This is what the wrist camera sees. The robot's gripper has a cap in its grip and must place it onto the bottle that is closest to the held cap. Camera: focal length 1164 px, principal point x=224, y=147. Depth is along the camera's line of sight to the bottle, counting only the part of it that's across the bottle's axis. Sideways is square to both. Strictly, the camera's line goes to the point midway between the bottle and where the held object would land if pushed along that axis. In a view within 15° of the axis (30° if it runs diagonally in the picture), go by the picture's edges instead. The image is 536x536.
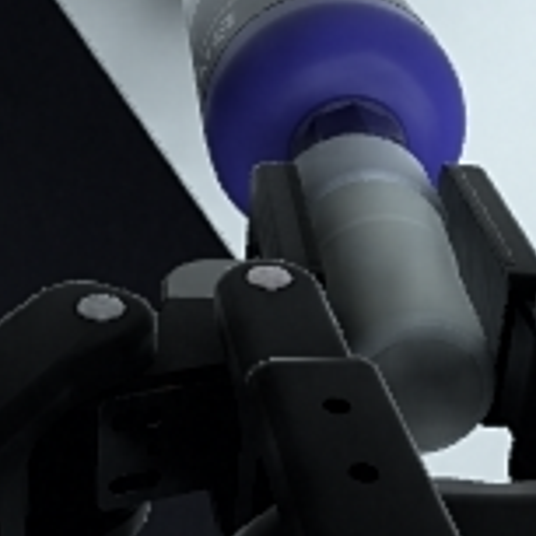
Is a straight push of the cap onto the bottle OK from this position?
Not yet. Shift the cap 3 mm to the right and 4 mm away from the viewer. Then push it straight on.
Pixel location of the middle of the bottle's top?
x=359, y=179
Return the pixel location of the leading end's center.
x=352, y=208
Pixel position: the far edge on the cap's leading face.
x=380, y=273
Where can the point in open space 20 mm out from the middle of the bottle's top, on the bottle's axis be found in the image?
x=383, y=231
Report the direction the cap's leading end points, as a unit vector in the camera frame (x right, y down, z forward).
[-0.05, -0.37, 0.93]
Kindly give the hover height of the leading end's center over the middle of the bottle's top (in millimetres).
17 mm
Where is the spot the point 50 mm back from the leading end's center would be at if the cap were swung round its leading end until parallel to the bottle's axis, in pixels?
x=427, y=392
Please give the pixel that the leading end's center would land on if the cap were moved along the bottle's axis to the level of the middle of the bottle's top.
x=334, y=166
